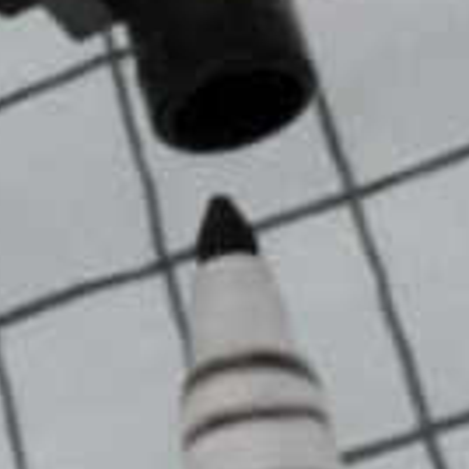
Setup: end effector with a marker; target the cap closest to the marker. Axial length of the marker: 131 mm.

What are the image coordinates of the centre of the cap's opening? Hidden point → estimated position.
(237, 109)

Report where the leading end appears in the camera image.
(219, 198)

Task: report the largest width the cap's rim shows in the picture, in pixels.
139 px

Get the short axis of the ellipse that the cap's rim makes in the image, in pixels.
69 px

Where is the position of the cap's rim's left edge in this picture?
(171, 132)

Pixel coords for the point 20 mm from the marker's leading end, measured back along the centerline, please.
(251, 403)

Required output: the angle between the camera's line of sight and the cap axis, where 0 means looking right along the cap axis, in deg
61°

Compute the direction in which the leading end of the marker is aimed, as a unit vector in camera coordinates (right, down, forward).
[-0.12, -0.84, 0.53]

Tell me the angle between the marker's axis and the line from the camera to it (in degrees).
55°

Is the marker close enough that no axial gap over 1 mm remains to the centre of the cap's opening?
no

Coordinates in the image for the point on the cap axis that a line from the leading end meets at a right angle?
(268, 201)

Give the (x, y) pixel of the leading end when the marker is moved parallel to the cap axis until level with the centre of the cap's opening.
(188, 104)

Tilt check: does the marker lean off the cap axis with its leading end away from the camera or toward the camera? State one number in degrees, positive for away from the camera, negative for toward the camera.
10

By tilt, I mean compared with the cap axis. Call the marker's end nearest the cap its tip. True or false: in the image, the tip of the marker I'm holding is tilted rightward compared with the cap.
True

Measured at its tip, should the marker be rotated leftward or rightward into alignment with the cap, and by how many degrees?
Leftward, 7°

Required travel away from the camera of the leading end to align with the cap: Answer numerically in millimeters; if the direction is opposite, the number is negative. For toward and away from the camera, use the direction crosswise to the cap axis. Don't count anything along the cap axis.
3.7
